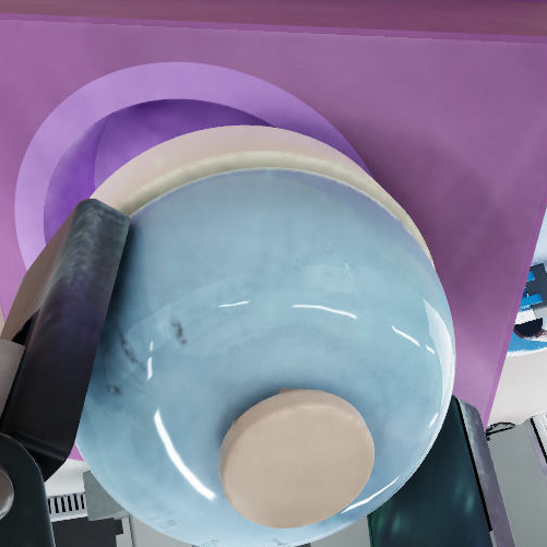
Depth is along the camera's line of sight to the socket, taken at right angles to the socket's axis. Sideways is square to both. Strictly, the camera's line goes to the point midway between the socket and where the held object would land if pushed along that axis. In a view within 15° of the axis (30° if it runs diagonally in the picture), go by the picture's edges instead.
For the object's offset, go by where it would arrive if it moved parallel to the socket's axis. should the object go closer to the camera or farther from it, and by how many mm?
farther from the camera, 5.4 mm
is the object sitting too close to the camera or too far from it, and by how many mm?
too close to the camera, 5.4 mm
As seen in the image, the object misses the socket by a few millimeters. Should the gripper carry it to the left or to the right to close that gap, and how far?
To the left, 11.0 mm
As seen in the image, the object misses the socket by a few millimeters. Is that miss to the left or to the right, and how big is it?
To the right, 11.0 mm
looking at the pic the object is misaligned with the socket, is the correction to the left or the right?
to the left
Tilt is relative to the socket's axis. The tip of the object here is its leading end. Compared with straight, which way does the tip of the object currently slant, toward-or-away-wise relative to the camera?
Away from the camera
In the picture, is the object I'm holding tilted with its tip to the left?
Yes
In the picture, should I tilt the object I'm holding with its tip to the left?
No
